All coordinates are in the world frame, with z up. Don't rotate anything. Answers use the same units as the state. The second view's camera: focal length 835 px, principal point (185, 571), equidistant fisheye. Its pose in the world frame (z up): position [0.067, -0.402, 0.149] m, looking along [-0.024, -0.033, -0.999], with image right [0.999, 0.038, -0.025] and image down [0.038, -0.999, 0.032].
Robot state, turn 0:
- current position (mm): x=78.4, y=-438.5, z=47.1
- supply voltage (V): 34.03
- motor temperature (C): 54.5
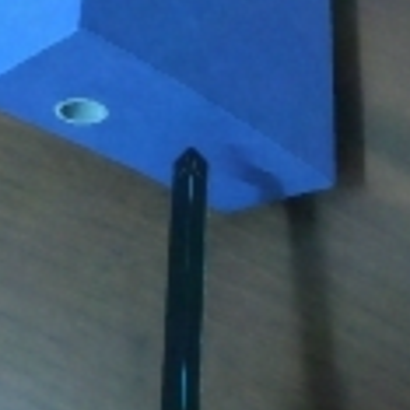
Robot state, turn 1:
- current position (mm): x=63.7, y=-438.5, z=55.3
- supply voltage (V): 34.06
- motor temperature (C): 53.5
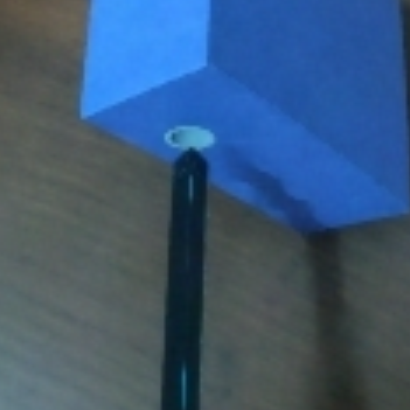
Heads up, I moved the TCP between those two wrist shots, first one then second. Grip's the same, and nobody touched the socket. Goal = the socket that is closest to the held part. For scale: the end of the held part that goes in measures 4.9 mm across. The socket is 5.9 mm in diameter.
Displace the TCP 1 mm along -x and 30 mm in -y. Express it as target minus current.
x=-1.0, y=-30.0, z=0.0

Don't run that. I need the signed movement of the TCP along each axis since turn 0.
x=-14.7, y=0.0, z=8.2

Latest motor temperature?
53.5 C

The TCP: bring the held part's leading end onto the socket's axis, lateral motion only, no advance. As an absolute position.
x=63.2, y=-438.5, z=49.2
